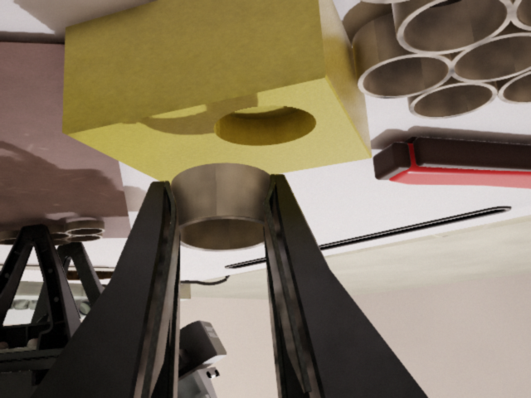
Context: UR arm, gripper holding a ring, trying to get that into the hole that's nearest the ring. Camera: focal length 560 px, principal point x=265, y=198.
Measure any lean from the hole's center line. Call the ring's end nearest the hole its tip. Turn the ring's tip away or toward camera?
toward
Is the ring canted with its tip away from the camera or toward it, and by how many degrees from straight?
Tip away from the camera, 8°
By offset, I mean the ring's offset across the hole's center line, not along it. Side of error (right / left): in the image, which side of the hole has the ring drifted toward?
Left
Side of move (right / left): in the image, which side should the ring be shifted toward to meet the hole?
Right
